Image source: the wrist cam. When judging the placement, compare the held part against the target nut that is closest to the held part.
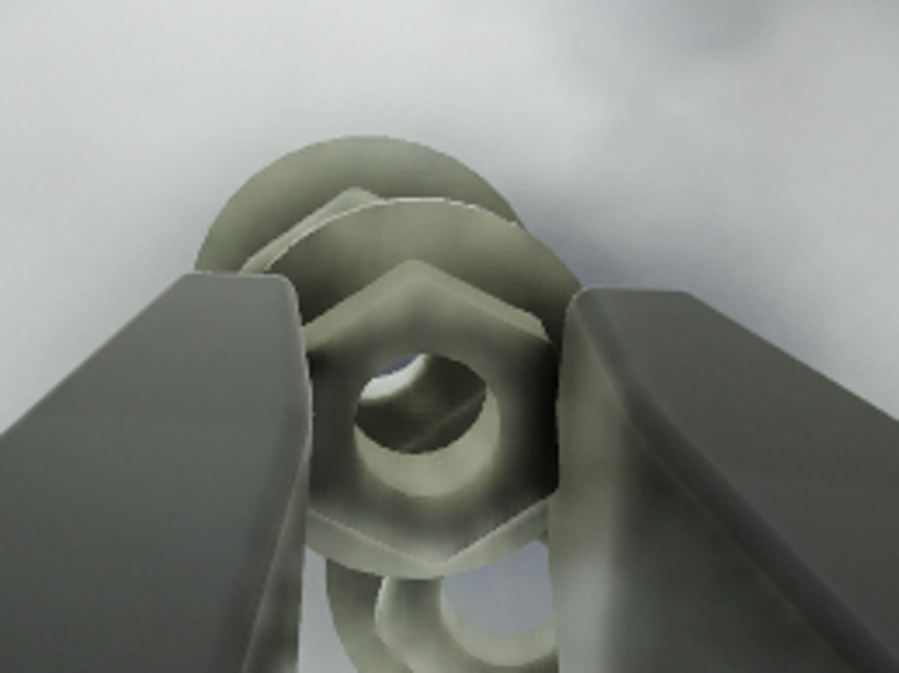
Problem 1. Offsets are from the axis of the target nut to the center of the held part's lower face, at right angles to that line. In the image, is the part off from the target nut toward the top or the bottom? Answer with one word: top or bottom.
bottom
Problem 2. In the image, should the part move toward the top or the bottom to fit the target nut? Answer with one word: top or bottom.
top
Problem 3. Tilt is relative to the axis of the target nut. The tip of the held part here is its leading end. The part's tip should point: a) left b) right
b
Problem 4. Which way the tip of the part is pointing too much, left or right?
It points too much to the left.
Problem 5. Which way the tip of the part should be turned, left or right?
It should be turned to the right.
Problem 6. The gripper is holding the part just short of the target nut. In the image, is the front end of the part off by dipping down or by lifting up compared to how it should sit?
up
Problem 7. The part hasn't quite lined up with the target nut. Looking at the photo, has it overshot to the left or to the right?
It has overshot to the right.
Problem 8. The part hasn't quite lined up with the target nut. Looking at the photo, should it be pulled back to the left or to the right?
It should be pulled back to the left.
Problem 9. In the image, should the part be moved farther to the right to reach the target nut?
No
